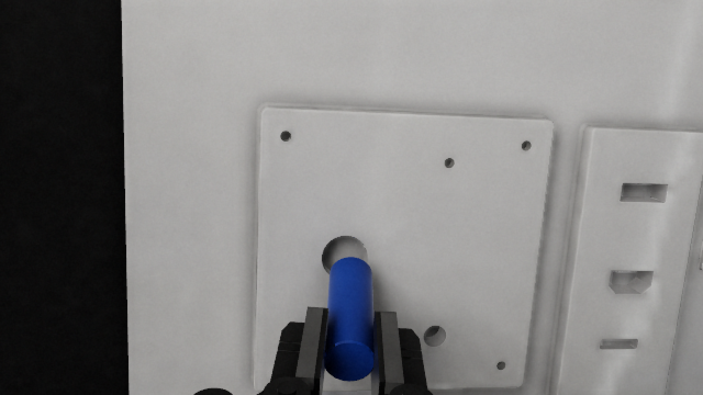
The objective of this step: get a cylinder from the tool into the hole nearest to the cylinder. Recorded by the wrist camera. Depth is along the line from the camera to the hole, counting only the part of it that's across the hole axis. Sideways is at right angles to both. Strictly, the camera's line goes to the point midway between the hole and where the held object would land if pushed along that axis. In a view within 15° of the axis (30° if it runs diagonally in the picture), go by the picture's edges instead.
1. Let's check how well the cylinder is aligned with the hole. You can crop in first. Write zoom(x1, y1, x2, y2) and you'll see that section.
zoom(260, 180, 440, 360)
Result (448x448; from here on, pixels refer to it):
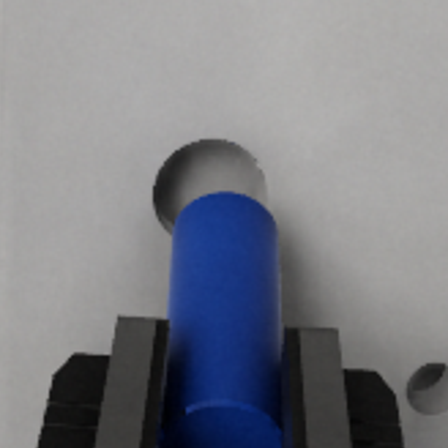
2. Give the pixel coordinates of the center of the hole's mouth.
[210, 194]
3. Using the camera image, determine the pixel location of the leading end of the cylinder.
[225, 235]
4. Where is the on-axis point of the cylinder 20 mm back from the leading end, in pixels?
[223, 314]
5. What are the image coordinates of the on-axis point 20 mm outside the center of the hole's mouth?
[229, 238]
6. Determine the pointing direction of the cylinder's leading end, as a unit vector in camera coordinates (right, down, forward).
[0.01, -0.44, 0.90]
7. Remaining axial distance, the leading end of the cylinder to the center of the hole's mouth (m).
0.0025 m
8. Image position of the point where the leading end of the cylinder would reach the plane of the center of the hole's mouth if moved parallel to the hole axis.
[223, 230]
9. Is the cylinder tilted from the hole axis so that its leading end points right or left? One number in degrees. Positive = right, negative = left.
13
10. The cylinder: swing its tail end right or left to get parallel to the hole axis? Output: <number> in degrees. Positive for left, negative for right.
-13
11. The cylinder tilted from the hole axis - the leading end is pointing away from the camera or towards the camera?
Towards
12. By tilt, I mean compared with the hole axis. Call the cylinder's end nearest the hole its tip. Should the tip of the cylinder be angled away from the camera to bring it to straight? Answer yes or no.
yes
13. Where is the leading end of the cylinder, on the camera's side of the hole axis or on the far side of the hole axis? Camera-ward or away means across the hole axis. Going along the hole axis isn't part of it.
Far side
